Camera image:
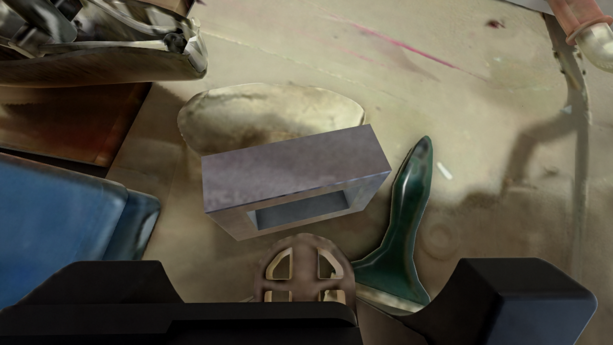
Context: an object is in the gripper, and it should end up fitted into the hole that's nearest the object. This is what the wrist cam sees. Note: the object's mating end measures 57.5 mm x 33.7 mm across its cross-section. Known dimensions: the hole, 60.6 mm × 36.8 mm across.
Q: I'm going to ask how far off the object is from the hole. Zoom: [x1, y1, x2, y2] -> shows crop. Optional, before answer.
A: [210, 135, 420, 345]
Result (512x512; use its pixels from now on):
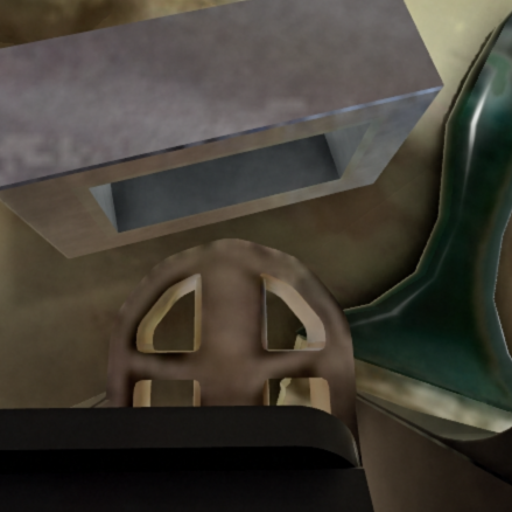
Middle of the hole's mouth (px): (233, 182)
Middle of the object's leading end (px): (229, 248)
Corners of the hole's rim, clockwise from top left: (88, 188), (371, 122), (340, 178), (118, 233)
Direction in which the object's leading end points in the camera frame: [-0.01, -0.91, 0.41]
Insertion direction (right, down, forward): [-0.25, -0.86, 0.45]
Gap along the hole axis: 8 mm
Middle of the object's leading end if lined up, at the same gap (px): (241, 213)
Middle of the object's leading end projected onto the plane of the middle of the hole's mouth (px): (223, 223)
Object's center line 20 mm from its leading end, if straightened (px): (247, 322)

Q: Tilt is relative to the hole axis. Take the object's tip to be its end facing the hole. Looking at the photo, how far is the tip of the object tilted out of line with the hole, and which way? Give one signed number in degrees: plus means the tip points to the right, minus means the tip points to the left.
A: 13.8°

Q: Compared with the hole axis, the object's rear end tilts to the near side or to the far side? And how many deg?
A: 2.7° to the far side

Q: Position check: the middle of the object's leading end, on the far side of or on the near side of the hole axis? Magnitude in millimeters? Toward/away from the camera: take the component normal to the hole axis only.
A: 34 mm to the far side

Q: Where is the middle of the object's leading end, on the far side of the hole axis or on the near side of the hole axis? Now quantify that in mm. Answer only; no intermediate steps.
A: 34 mm to the far side

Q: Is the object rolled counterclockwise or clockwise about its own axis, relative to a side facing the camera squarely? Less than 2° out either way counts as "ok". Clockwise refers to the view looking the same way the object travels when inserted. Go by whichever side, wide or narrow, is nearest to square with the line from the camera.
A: ok
